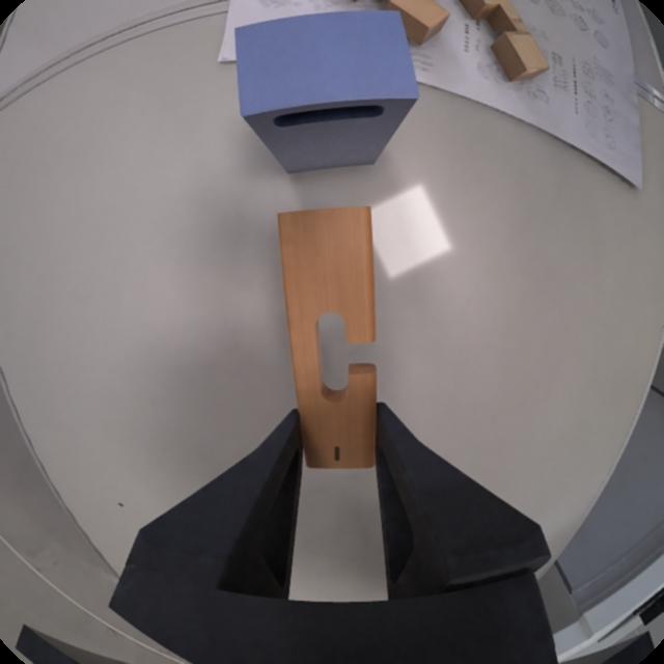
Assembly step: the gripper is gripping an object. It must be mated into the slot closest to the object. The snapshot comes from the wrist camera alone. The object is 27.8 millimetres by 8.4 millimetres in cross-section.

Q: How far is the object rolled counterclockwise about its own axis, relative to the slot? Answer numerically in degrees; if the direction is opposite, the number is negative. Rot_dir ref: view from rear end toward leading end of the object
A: 5
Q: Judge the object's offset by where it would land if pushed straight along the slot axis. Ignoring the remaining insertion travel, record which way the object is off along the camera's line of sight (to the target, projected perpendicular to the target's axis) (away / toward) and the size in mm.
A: Away, 14.1 mm
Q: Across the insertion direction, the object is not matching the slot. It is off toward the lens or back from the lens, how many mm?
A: Back from the lens, 14.1 mm.
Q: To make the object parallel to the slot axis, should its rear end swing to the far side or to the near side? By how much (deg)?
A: 0°
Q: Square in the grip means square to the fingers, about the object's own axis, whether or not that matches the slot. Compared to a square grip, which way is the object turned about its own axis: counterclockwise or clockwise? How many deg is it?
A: counterclockwise, 3°
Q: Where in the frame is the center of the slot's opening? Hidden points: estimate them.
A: (328, 115)
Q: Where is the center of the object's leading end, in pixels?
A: (323, 209)
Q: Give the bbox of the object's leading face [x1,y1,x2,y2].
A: [277, 206, 370, 214]
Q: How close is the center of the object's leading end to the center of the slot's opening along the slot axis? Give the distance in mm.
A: 24.5 mm
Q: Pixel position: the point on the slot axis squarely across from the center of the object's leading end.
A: (340, 203)
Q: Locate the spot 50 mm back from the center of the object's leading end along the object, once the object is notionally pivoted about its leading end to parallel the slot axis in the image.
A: (342, 364)
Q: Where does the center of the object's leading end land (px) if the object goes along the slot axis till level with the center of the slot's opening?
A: (313, 133)
